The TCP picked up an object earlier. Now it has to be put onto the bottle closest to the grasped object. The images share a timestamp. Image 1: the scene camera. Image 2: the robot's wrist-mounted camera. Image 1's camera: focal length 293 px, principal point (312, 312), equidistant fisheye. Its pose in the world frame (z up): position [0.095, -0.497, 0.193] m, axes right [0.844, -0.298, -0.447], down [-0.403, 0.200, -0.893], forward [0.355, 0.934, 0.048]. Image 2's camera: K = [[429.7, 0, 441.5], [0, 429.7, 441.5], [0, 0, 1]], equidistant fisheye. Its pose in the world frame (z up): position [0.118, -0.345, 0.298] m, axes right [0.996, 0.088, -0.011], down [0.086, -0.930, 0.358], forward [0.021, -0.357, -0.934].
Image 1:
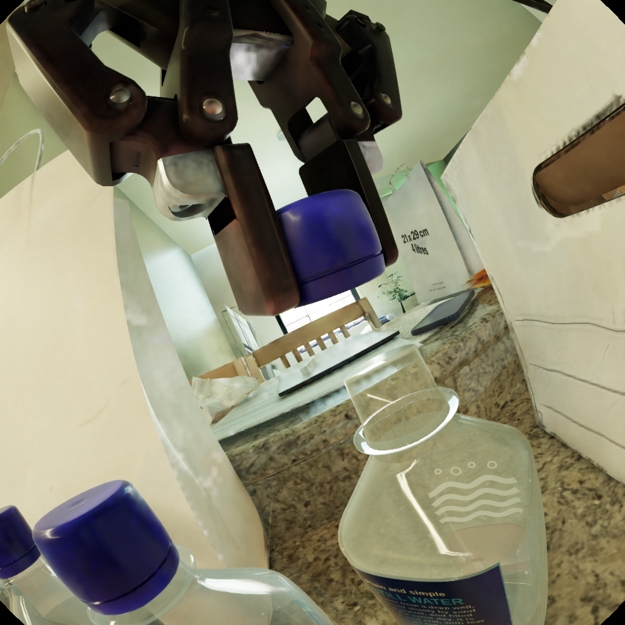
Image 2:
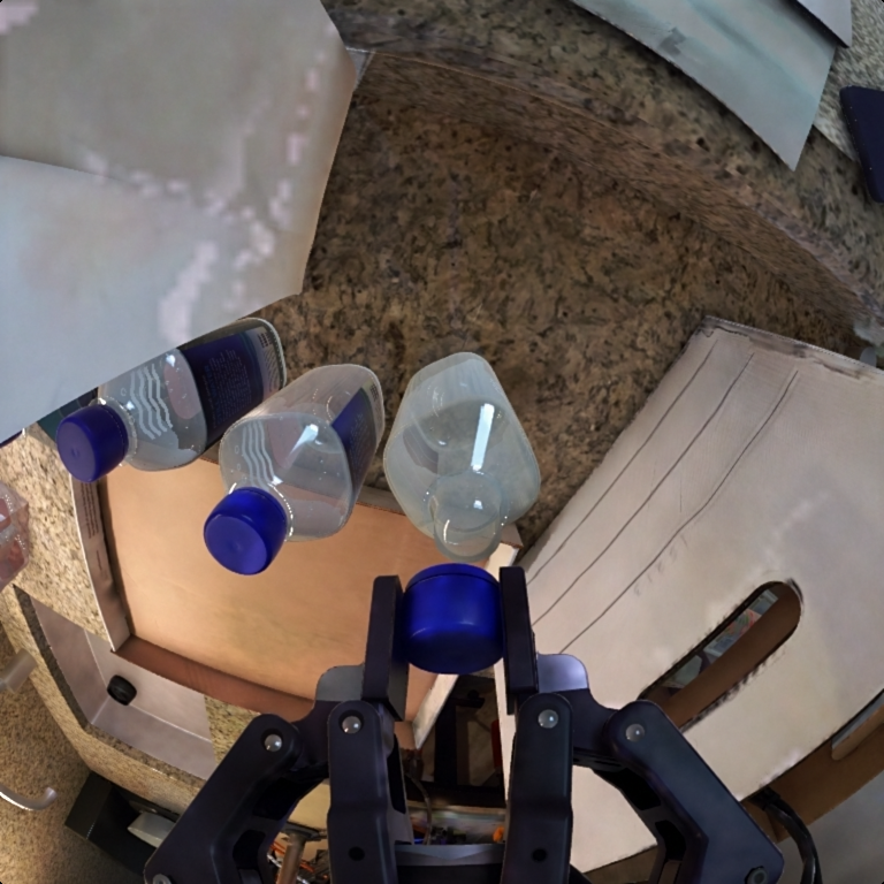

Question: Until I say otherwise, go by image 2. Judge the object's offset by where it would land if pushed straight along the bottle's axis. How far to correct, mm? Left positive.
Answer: -5.5 mm
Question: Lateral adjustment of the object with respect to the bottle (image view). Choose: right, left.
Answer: Right
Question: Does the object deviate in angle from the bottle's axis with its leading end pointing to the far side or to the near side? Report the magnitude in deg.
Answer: 13° to the near side
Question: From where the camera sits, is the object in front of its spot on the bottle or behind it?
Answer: behind
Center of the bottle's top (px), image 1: (379, 363)
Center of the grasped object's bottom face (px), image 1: (333, 289)
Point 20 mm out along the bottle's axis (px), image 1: (347, 298)
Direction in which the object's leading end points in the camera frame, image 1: [0.36, 0.92, 0.15]
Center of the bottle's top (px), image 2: (467, 537)
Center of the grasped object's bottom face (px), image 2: (453, 591)
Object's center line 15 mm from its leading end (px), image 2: (453, 634)
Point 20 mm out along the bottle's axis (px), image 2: (470, 573)
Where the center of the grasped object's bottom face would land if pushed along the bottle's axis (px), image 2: (452, 547)
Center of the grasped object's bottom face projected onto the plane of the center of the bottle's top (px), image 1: (374, 371)
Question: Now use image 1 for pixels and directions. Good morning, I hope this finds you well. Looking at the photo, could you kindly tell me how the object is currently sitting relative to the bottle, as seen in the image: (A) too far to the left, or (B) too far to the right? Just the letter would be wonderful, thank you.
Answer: A
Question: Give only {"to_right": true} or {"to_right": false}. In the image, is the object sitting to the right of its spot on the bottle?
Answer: {"to_right": false}
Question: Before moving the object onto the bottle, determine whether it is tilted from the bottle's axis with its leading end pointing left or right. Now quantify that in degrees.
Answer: 7° left
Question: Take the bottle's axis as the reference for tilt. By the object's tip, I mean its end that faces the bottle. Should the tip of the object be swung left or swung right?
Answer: It should be swung right.
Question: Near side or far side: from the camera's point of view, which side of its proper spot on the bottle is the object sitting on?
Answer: Near side
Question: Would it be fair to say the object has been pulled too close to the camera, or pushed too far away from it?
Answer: pulled
